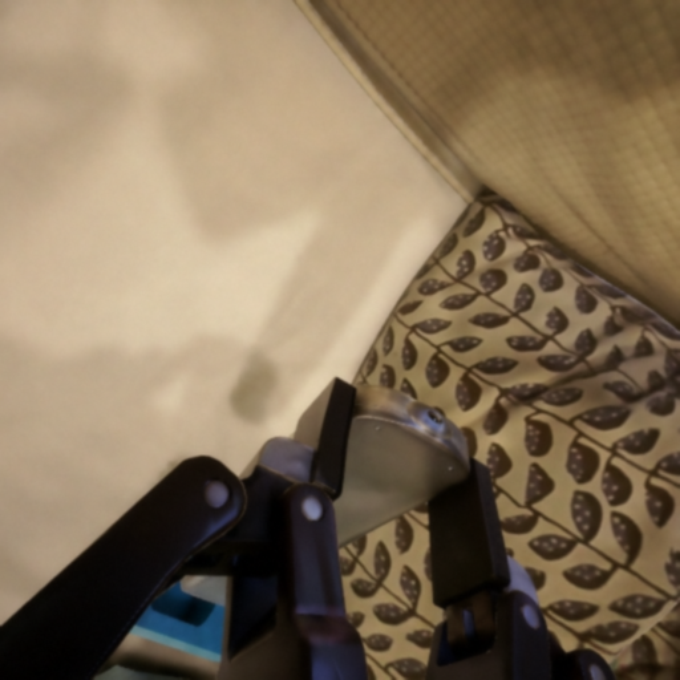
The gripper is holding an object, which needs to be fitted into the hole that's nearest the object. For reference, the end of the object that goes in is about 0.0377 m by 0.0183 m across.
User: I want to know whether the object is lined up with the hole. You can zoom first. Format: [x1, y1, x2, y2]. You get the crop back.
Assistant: [60, 450, 290, 680]
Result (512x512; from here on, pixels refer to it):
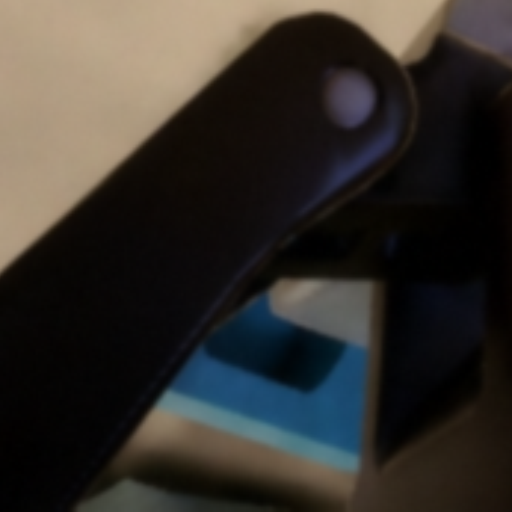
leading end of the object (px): (322,307)
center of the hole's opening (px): (277,326)
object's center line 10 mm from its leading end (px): (339,295)
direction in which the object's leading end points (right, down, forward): [-0.56, 0.60, 0.57]
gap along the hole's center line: 0.0450 m
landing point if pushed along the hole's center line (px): (232,315)
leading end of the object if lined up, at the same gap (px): (371,320)
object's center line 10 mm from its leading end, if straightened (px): (345,306)
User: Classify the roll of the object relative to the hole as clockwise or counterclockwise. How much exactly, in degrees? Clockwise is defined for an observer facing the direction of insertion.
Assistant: 2° clockwise
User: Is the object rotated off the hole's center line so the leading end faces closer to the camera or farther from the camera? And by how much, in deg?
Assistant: 8° farther
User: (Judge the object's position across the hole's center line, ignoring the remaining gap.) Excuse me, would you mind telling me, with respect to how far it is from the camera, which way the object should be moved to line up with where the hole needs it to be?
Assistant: Farther from the camera
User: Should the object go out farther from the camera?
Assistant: Yes
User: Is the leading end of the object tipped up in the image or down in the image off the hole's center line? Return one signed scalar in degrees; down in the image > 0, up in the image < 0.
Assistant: 12
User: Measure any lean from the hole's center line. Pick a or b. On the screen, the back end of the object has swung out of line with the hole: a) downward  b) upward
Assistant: b
